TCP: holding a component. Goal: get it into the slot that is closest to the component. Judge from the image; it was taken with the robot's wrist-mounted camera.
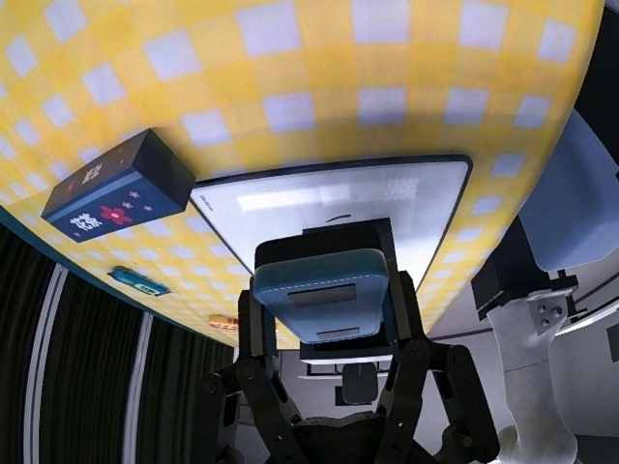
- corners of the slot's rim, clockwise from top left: (314, 322), (387, 315), (390, 346), (314, 351)

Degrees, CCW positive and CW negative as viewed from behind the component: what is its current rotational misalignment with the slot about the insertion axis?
5°
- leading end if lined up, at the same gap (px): (350, 333)
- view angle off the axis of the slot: 13 deg

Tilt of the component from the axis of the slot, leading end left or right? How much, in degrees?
5 deg left

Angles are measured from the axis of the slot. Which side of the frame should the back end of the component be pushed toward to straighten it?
Left

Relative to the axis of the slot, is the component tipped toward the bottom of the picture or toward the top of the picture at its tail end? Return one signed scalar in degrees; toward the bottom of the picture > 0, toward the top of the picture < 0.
-2
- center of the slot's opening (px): (351, 334)

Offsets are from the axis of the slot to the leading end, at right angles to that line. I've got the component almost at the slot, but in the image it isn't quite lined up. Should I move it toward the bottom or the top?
bottom

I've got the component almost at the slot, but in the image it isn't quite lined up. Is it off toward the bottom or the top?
top
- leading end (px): (339, 326)
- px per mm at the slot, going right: 1.3

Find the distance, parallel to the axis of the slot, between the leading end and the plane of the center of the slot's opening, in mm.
Can't tell exactly when looking along the axis: about 0 to 7 mm. A look from the side would settle it.
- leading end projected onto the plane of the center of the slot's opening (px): (340, 326)

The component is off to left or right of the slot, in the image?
Left
